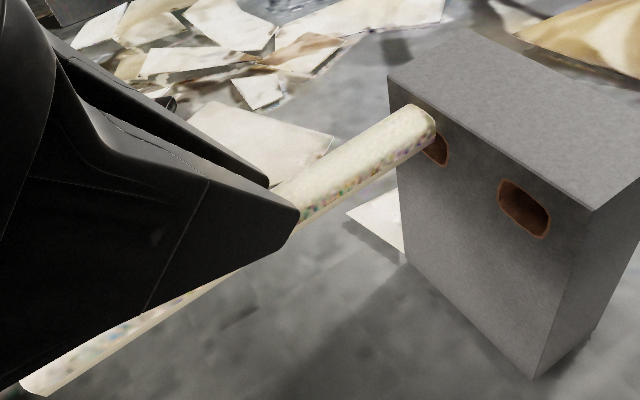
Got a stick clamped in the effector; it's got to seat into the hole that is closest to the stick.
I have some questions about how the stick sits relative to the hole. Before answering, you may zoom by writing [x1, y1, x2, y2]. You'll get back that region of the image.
[260, 10, 460, 210]
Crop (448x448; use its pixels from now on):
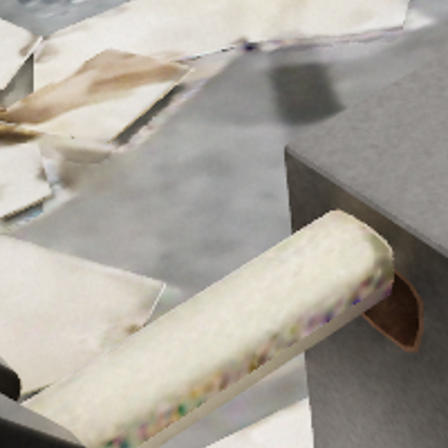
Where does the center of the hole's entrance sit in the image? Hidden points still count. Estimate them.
(378, 294)
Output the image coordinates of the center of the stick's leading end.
(369, 247)
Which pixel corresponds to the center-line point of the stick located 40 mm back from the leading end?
(91, 425)
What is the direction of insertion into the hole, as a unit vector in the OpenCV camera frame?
[0.82, -0.52, 0.25]
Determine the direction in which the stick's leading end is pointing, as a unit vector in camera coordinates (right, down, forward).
[0.81, -0.53, 0.25]
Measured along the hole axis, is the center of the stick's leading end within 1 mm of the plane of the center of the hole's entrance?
yes
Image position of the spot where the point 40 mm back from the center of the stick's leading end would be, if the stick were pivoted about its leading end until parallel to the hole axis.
(88, 421)
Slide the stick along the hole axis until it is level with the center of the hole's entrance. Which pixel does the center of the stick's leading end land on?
(369, 246)
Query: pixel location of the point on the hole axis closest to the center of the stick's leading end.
(378, 294)
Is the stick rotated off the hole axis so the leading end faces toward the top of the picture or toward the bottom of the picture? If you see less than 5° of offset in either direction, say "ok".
ok
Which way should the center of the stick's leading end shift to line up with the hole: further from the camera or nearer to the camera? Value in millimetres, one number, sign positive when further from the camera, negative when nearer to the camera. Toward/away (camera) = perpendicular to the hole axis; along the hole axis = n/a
4
